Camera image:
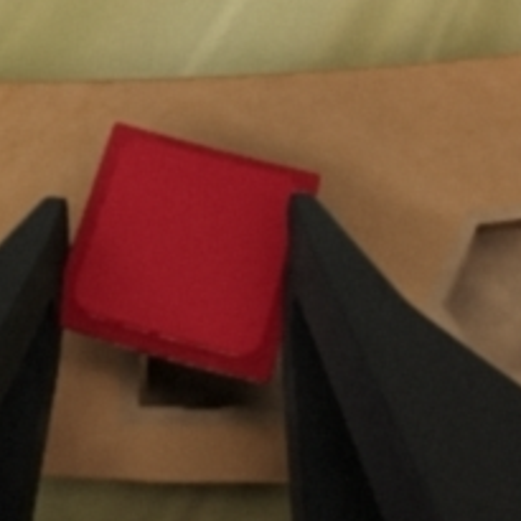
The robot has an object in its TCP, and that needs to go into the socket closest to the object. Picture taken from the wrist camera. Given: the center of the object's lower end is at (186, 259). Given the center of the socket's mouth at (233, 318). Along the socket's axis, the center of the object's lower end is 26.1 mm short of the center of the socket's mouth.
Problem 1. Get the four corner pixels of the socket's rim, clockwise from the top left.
(144, 233), (323, 227), (330, 403), (138, 406)

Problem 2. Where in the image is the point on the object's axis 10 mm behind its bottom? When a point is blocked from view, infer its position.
(188, 249)

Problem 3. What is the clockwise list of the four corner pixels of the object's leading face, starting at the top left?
(117, 139), (311, 189), (261, 383), (54, 325)

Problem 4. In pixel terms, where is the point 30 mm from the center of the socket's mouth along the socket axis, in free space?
(223, 291)

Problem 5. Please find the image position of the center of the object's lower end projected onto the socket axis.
(224, 295)

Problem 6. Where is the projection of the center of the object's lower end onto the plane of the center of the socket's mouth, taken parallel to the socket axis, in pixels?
(201, 288)

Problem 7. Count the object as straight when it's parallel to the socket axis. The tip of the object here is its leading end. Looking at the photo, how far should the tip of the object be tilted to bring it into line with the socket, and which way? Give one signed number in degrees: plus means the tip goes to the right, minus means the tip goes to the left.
7°

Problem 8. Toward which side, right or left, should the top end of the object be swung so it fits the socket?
left

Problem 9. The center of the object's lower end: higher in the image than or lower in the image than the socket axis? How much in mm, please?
higher, 6.0 mm

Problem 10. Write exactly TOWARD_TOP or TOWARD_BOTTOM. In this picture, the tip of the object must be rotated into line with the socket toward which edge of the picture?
TOWARD_BOTTOM

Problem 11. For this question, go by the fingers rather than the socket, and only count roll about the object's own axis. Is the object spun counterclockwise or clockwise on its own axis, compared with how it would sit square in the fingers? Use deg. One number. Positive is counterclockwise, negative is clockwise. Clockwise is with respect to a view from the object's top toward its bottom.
-13

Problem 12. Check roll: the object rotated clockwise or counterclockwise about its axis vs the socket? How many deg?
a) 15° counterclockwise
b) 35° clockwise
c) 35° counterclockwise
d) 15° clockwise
d
